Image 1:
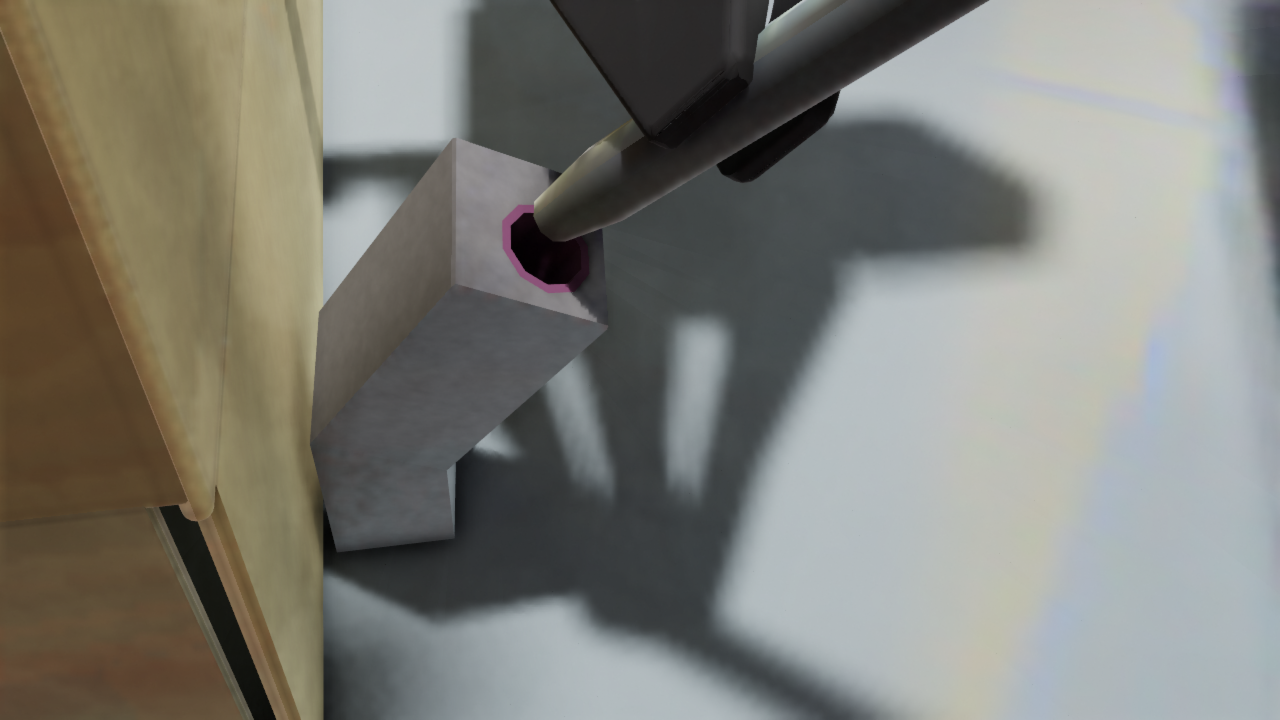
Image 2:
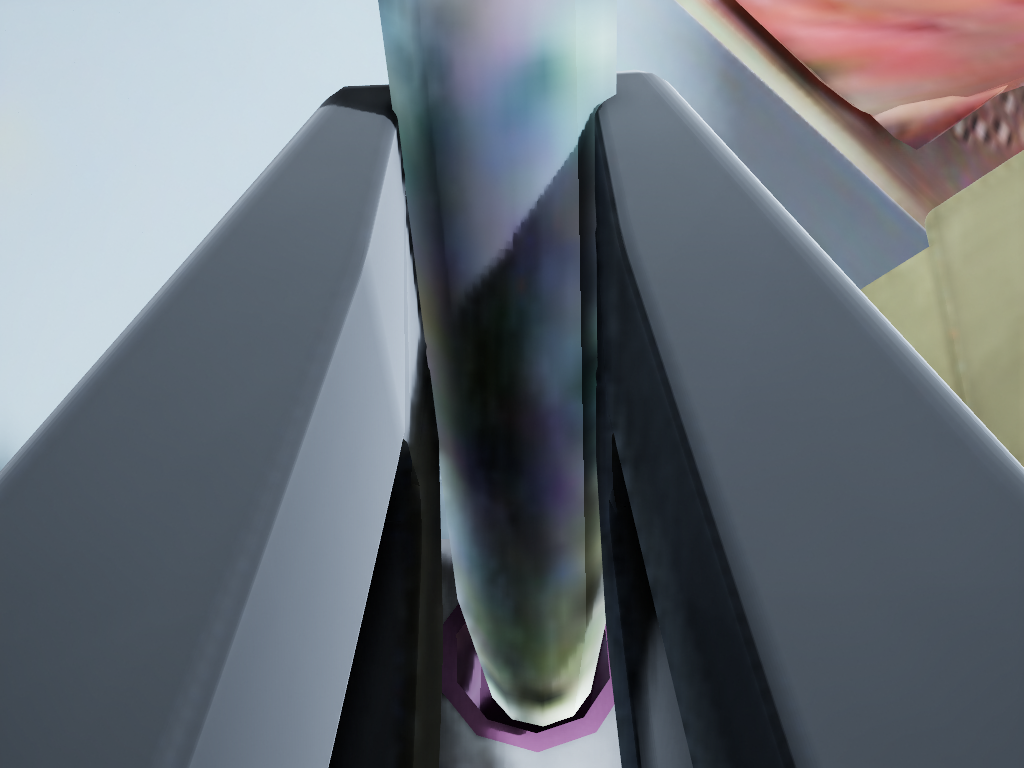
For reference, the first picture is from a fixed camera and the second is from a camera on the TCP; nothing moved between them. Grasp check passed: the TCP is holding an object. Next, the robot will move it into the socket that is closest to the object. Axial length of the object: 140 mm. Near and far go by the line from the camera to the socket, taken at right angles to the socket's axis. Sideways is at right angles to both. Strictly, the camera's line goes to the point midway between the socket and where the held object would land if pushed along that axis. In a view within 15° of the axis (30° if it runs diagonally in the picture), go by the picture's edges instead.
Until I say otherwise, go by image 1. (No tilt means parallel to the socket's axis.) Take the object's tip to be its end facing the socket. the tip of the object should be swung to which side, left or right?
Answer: right

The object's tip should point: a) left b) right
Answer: b

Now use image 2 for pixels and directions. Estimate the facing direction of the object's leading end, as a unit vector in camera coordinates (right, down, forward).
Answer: [0.05, 0.73, 0.68]

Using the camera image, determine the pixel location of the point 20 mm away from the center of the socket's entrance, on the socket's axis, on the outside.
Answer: [551, 488]

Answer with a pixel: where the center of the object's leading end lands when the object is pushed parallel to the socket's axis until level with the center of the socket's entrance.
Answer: [538, 696]

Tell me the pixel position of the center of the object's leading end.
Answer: [540, 679]

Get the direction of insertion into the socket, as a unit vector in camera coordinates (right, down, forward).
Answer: [-0.04, 0.62, 0.79]

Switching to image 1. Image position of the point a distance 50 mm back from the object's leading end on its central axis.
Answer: [850, 25]

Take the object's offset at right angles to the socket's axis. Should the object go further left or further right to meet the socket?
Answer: right

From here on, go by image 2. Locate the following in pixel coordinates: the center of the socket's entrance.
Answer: [532, 654]

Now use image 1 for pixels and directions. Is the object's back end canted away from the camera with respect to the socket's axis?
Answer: No

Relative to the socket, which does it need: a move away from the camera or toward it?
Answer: toward

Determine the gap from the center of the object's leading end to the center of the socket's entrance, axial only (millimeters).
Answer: 3 mm

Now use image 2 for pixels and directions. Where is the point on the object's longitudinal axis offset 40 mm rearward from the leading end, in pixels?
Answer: [505, 123]

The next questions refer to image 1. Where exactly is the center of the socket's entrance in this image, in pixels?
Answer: [546, 248]

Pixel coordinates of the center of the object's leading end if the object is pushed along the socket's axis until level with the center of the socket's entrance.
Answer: [544, 228]

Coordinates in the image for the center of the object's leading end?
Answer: [554, 217]

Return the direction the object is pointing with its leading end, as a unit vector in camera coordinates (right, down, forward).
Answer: [-0.61, 0.28, 0.74]
